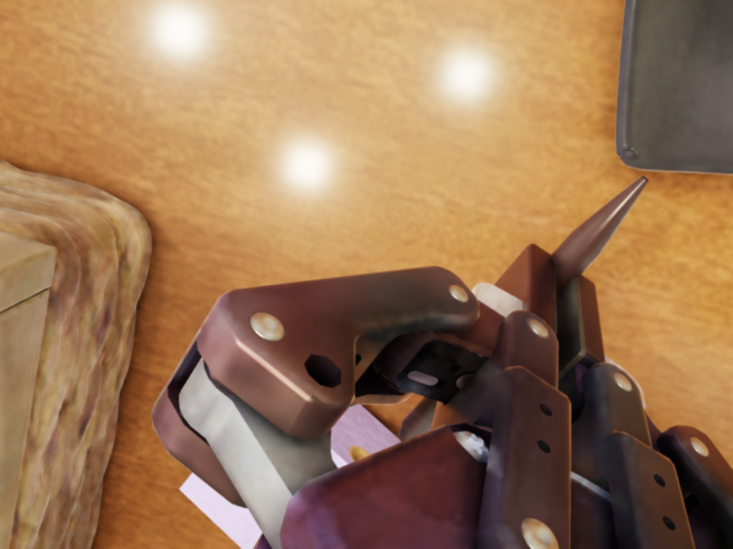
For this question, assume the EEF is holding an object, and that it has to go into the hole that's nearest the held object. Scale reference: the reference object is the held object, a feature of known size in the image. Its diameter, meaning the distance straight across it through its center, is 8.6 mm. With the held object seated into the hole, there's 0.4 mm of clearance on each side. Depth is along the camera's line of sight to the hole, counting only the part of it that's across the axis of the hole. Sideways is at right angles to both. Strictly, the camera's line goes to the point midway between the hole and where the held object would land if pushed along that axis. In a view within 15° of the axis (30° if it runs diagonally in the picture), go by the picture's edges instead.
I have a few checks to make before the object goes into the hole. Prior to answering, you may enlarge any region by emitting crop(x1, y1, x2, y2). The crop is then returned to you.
crop(320, 380, 470, 530)
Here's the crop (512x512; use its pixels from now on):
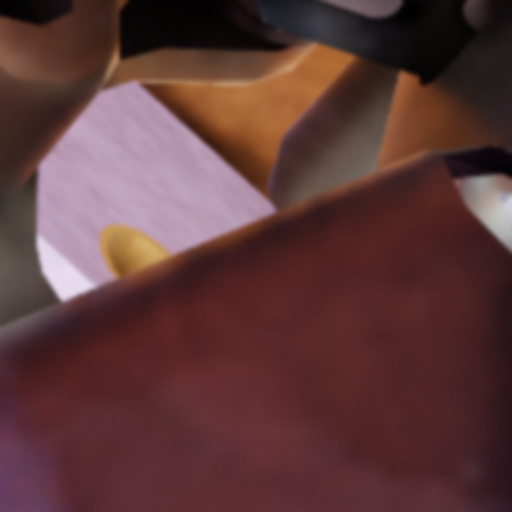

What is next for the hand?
Tilt the object's rear end 15° farther from the camera, pivoting on its leading end. Move the object 5.2 mm left and 4.8 mm farther from the camera. Then push it straight in.

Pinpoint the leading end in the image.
(292, 200)

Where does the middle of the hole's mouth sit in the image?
(149, 272)

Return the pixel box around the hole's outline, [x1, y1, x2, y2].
[106, 231, 191, 314]

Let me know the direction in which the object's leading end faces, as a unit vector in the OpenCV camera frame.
[-0.51, 0.69, 0.52]

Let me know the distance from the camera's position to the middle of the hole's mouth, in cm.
24.3 cm

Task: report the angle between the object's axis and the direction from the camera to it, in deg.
51
